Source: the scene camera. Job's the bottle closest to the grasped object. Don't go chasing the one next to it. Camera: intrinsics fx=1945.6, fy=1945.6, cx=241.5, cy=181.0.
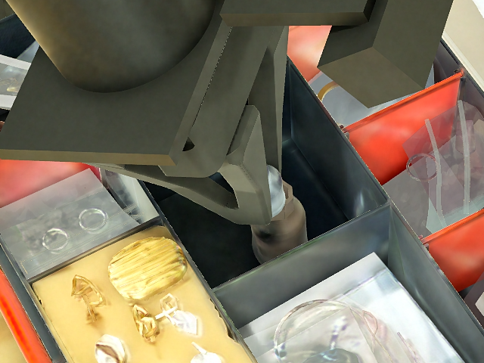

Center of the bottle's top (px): [275, 193]
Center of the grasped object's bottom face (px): [261, 200]
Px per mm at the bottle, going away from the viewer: 2.3
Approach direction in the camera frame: [0.05, 0.55, 0.83]
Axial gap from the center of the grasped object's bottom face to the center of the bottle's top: 2.2 mm
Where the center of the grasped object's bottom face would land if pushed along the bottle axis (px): [261, 204]
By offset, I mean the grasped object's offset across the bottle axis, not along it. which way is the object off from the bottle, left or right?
left
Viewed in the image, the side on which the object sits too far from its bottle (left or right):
Left
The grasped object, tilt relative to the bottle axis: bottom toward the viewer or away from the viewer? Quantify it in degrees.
1° away
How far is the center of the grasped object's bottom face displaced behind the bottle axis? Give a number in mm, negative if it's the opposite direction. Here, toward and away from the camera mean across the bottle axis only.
-4.1
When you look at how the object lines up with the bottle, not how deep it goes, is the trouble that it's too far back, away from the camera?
No
